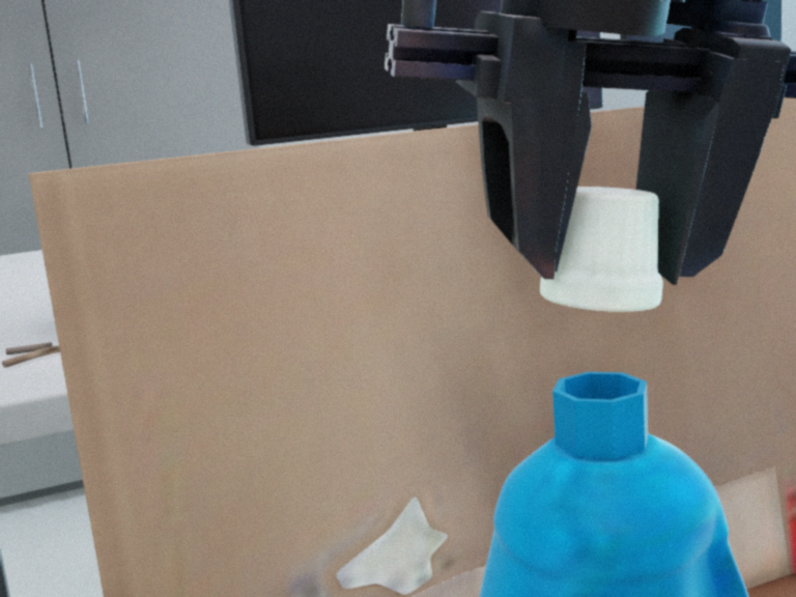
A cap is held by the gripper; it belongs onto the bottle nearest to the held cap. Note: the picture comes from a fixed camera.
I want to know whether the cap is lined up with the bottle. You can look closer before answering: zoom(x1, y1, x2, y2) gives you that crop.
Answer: zoom(470, 120, 780, 430)
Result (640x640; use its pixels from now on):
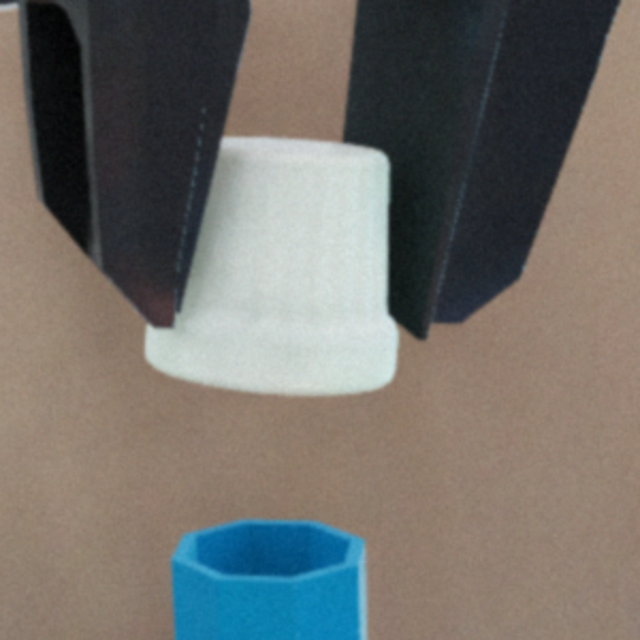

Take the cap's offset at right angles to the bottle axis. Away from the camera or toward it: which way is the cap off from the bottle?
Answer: away

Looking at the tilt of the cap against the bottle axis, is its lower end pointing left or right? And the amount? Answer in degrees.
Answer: 7° left

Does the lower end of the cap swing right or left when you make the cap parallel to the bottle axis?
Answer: right

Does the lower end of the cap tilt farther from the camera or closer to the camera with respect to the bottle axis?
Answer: closer

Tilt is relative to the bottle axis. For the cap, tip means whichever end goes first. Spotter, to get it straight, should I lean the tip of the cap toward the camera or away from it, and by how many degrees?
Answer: Away from the camera, 3°
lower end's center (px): (267, 371)
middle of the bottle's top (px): (268, 549)
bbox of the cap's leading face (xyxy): [144, 346, 393, 398]
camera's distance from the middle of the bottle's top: 20.6 cm
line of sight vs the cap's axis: 79°
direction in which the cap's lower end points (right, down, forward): [-0.04, 0.98, 0.21]
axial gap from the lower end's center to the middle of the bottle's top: 18.3 mm
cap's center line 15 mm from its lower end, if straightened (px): (262, 231)
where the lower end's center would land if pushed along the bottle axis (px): (273, 535)
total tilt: 7°
